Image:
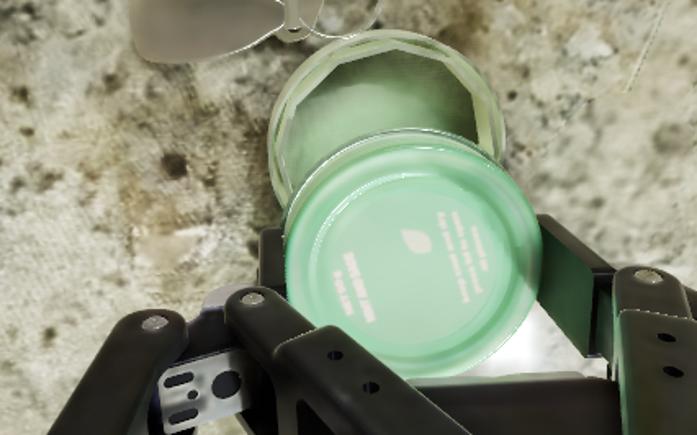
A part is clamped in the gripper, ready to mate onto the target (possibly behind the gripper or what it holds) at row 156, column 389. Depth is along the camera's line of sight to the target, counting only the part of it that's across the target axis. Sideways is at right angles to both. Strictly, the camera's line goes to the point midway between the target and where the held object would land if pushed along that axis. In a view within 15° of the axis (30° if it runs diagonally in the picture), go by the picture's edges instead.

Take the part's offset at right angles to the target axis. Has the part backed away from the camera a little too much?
Yes
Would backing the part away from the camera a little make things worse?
Yes
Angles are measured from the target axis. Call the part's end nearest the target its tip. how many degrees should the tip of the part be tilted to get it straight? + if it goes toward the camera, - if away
+5.4°
